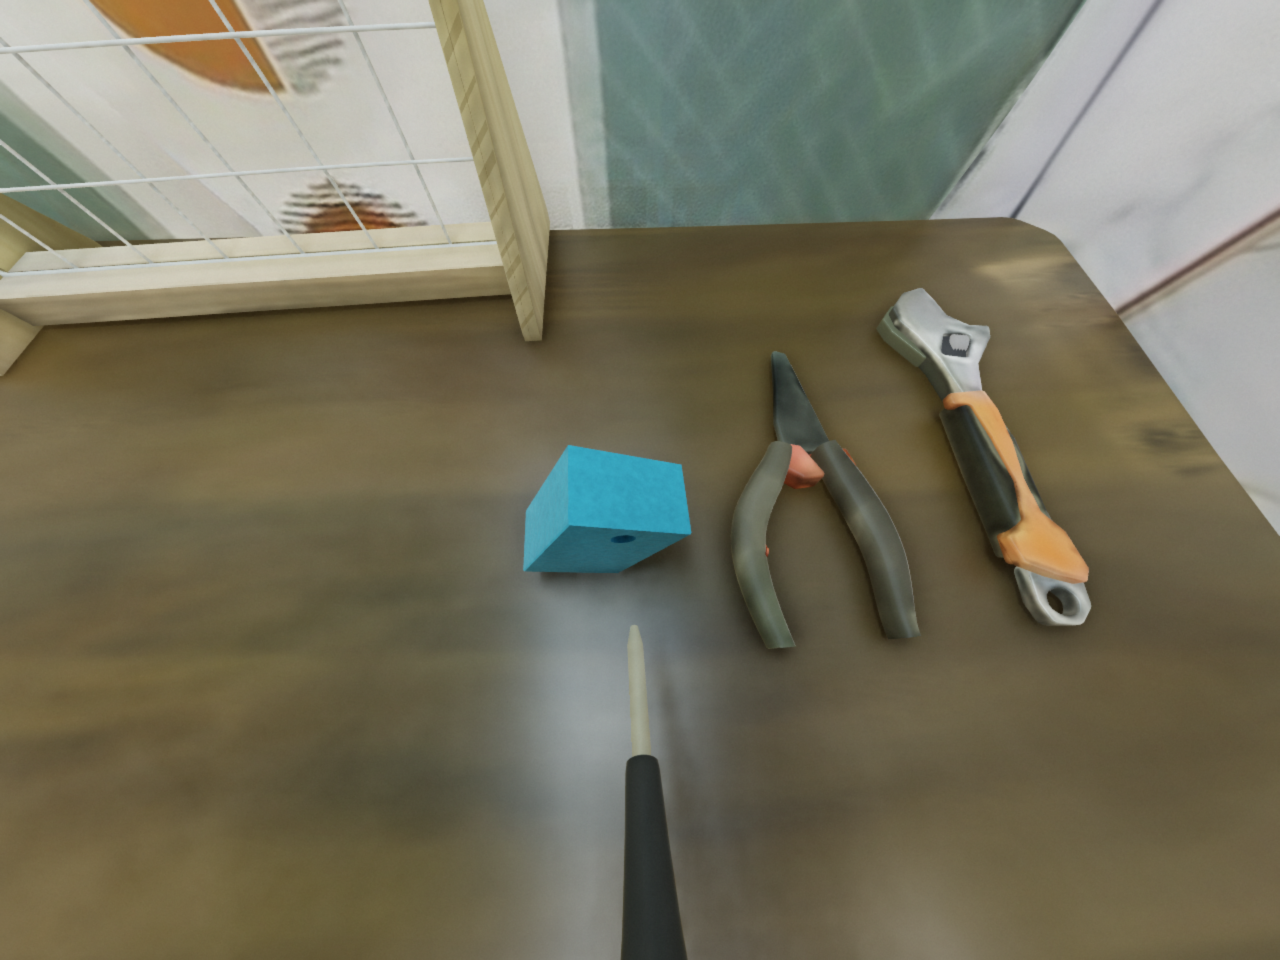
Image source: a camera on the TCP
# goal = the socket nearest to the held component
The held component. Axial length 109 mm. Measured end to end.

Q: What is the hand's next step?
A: Tilt the held component's rear end 26° further from the camera, pivoting on its leading end. Move the held component 2 mm to the left and 4 mm further from the camera. Then guide it straight in.
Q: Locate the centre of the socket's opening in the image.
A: (623, 539)
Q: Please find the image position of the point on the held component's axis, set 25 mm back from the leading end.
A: (639, 715)
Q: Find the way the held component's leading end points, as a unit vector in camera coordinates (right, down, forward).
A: [-0.07, -0.63, 0.77]
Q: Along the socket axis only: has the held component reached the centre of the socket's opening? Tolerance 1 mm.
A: No
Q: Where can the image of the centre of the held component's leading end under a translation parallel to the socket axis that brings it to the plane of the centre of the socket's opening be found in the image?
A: (627, 535)
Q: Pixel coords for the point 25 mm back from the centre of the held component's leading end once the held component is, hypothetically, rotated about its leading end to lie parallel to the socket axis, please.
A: (640, 720)
